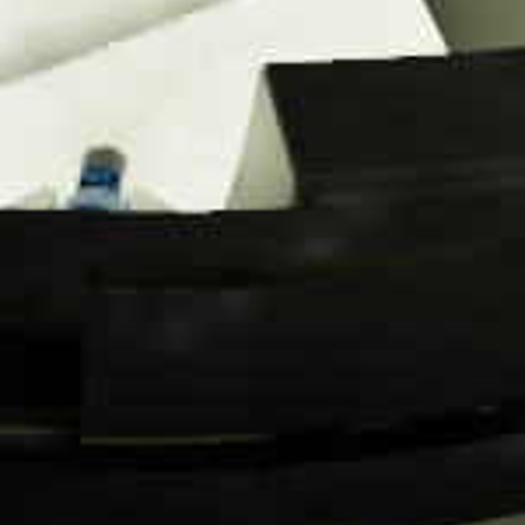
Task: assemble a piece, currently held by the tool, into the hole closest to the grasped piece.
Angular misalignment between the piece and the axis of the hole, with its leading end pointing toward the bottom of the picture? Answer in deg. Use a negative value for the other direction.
-18.6
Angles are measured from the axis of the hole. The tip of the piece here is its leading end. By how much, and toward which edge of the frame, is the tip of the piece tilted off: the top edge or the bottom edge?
18.6° toward the top edge
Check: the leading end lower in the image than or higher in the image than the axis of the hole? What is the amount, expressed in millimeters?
3.5 mm lower
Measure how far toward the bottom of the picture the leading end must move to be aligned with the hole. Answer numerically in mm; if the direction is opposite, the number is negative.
-3.5
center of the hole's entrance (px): (103, 165)
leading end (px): (100, 182)
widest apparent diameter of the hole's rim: 45 px
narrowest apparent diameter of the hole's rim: 43 px
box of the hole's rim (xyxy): [81, 143, 126, 186]
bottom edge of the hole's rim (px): (103, 186)
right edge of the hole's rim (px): (126, 165)
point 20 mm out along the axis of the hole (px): (102, 164)
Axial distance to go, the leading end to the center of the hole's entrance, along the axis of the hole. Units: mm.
Hard to tell from nearly end-on: about 0 to 19 mm. A look from the side would settle it.
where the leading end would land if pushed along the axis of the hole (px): (100, 182)
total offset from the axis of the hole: 3.6 mm
